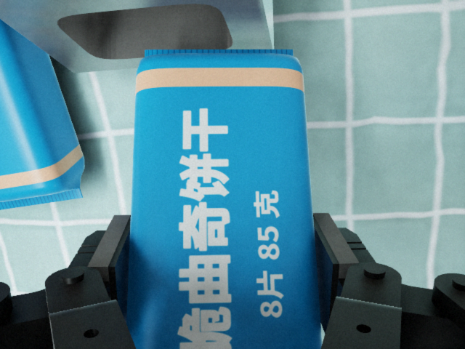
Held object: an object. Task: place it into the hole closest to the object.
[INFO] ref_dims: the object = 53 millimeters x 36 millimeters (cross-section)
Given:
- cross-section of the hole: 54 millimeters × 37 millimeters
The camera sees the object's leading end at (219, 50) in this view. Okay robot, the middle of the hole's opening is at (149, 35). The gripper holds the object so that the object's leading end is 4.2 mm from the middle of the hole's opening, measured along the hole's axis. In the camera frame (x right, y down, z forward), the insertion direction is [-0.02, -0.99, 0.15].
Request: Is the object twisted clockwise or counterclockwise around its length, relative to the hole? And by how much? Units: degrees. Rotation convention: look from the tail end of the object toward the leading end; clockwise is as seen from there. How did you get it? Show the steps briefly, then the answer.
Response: Across its leading end, its midline runs from (149, 50) to (288, 49)
Matched to the hole, that would run from (152, 57) to (288, 42)
So it's rolled about 11° clockwise
=> 11° clockwise

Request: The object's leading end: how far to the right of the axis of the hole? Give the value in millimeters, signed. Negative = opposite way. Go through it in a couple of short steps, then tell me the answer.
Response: Leading end at (219, 50), hole at (149, 35)
Gap along the axis ≈ 4.2 mm
Pushed straight in, it lands at (219, 38)
Its miss has a component of 69.5 px right
Scale that way ≈ 2.94 px/mm
Offset = 69.5 / 2.94 = 23.6 mm
=> 23.6

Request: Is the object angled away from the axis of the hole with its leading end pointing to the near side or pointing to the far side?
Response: Far side

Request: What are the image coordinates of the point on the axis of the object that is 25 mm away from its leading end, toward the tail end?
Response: (220, 117)

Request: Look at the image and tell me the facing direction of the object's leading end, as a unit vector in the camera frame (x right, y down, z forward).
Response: [-0.02, -0.96, 0.29]

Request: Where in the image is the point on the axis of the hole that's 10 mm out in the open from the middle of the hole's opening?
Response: (149, 63)

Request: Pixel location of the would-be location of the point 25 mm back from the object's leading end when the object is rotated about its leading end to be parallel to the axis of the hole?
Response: (220, 120)

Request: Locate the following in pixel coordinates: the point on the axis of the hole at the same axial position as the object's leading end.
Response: (149, 46)

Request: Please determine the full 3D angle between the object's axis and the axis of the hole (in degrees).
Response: 8
